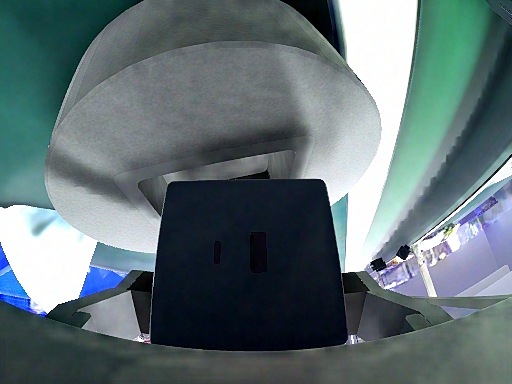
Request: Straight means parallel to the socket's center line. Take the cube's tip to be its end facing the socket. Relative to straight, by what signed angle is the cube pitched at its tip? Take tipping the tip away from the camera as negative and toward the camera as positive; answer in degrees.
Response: -4°

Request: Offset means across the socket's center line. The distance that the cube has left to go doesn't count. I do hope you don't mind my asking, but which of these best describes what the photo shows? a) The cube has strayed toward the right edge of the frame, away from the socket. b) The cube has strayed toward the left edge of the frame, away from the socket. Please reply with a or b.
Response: a

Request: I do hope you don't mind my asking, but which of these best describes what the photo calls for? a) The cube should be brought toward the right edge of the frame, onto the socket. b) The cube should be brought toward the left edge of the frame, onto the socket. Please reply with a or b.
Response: b

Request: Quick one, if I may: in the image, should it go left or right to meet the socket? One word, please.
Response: left

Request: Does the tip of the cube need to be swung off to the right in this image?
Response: No.

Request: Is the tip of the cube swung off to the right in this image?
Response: Yes.
